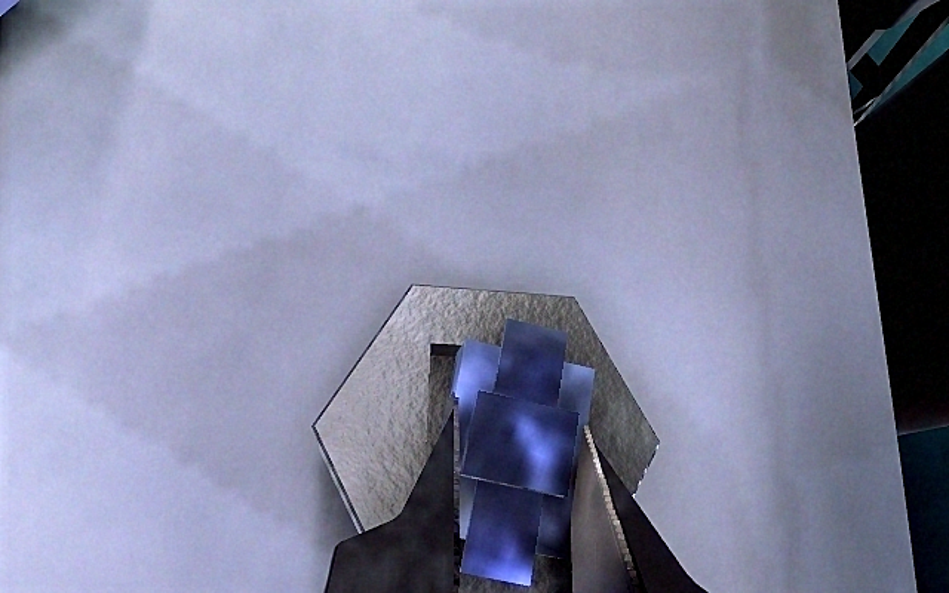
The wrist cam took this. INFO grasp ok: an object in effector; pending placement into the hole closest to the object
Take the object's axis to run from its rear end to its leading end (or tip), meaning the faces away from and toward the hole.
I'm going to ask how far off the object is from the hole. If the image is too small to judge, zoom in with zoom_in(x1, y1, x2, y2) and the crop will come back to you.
zoom_in(270, 133, 730, 593)
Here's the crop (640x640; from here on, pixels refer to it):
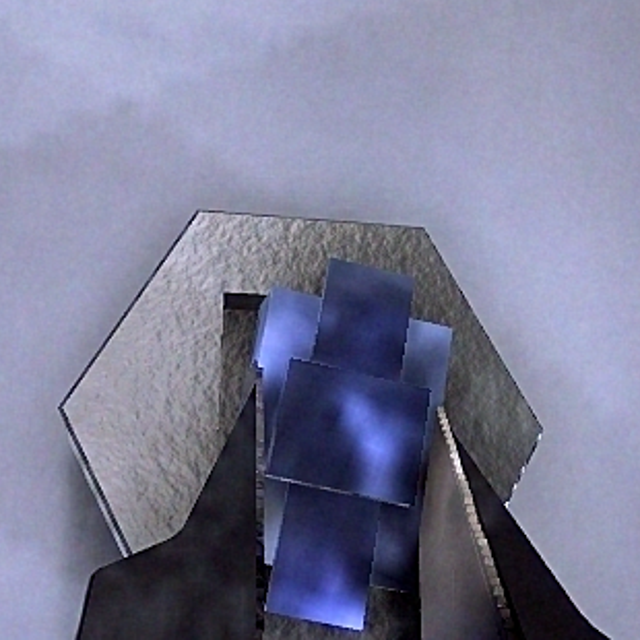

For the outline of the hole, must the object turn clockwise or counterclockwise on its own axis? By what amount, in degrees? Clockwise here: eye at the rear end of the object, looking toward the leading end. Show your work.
Across its leading end, its midline runs from [300, 571] to [343, 325]
Matched to the hole, that would run from [321, 573] to [324, 322]
So it's rolled about 9° clockwise
So: counterclockwise, 9 deg

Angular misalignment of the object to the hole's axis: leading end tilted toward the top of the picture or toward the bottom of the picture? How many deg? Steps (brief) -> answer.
Leading end at [323, 443]
10 mm back along its center line: [345, 433]
If it were straight, that would be at [343, 430]
The difference has a component of 2.7 px toward the bottom of the picture
At about 10.55 px/mm, that's 2.7 / 10.55 = 0.3 mm
Its rear end leans asin(0.3 / 10) = 2° that way, so its leading end points toward the top of the picture
So: up, 2 deg

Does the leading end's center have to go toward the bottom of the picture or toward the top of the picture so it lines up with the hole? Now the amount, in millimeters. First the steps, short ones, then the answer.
Leading end at [323, 443], hole at [310, 418]
Gap along the axis ≈ 1.2 mm
Pushed straight in, it lands at [320, 444]
Its miss has a component of 25.8 px toward the bottom of the picture
Scale that way ≈ 9.45 px/mm
Offset = 25.8 / 9.45 = 2.7 mm
So: up, 2.7 mm
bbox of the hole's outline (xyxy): [212, 291, 403, 553]
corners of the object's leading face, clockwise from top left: [259, 305], [425, 344], [390, 589], [209, 553]
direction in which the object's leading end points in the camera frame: [-0.18, 0.30, 0.94]
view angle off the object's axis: 14 deg
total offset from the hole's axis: 2.9 mm
